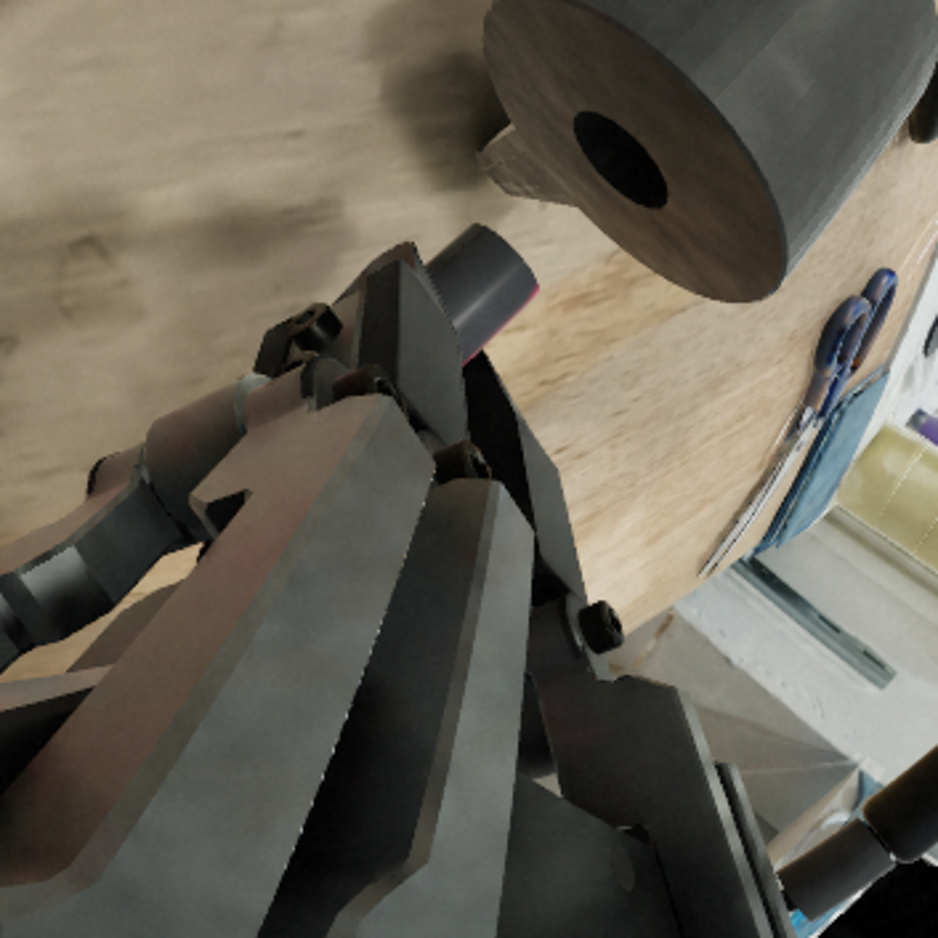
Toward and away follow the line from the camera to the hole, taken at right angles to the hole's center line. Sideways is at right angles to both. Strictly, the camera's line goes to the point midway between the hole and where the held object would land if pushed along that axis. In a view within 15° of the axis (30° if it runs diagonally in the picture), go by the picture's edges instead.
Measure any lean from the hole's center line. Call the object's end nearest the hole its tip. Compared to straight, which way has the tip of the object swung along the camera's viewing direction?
Away from the camera
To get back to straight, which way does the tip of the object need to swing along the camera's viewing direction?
Toward the camera
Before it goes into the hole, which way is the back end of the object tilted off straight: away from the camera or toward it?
The back end is tilted 6° toward the camera.
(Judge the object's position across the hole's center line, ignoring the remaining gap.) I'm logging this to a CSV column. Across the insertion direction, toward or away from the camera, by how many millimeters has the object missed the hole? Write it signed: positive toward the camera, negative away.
-3
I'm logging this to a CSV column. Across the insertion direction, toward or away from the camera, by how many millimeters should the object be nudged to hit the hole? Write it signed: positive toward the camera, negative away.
3
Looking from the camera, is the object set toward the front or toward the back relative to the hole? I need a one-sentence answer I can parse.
It is set toward the back.
